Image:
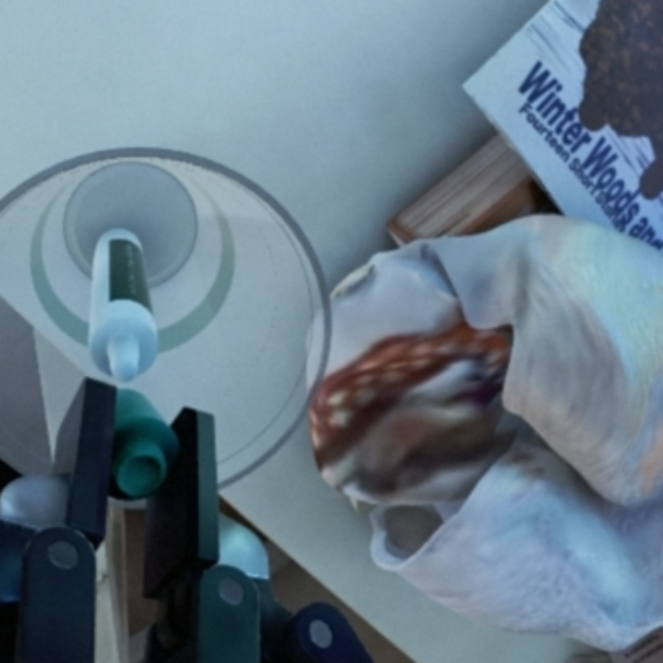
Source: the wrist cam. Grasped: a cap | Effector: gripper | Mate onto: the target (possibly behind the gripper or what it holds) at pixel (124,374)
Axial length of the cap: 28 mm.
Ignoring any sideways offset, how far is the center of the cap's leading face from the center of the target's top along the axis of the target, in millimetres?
7.9 mm

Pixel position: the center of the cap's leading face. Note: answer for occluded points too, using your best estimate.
[117, 423]

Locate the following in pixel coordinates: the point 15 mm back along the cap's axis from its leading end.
[130, 449]

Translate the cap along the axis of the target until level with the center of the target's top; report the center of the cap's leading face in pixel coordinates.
[117, 407]

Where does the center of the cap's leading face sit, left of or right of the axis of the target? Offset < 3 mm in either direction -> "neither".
neither

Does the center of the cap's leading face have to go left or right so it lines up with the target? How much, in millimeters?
1.7 mm right

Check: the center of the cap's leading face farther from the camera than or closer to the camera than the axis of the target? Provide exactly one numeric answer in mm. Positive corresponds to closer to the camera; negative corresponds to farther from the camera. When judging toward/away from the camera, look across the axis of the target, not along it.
-9.0

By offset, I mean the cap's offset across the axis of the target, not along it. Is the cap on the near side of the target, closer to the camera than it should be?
No

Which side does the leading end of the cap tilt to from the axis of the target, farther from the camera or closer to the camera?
Farther

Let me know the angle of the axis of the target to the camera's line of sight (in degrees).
25.9

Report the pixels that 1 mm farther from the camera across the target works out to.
3.8

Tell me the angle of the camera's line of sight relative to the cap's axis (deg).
24.1

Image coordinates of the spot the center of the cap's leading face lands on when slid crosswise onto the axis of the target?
[124, 389]

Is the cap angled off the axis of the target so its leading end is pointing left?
Yes

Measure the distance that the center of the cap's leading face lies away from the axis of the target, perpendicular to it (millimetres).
9.2
